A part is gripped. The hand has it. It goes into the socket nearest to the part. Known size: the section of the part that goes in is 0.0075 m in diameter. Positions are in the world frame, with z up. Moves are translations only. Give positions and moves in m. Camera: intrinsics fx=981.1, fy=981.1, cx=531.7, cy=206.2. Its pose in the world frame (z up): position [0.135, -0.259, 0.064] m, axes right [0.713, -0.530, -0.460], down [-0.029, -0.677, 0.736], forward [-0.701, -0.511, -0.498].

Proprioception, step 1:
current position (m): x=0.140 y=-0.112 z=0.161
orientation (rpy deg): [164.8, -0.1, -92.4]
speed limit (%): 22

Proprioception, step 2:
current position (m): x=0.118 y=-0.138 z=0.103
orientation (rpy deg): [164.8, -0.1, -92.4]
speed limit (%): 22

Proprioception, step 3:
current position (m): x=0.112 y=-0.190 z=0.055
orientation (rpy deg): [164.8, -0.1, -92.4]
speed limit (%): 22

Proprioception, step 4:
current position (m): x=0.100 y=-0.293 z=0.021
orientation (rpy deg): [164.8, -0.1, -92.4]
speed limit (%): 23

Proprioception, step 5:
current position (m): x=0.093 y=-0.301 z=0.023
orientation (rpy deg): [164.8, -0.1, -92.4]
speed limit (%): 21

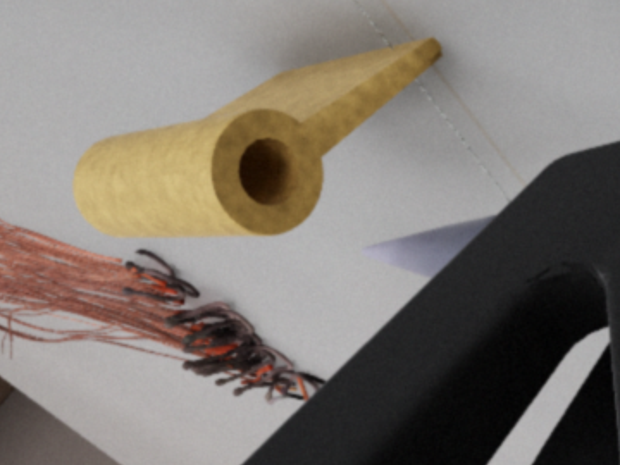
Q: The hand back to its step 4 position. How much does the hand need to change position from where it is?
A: x=0.007 y=0.008 z=-0.002
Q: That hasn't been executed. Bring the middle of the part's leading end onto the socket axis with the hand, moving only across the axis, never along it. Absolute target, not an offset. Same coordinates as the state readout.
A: x=0.093 y=-0.301 z=0.010
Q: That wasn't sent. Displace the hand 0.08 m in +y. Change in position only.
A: x=0.000 y=0.080 z=0.000
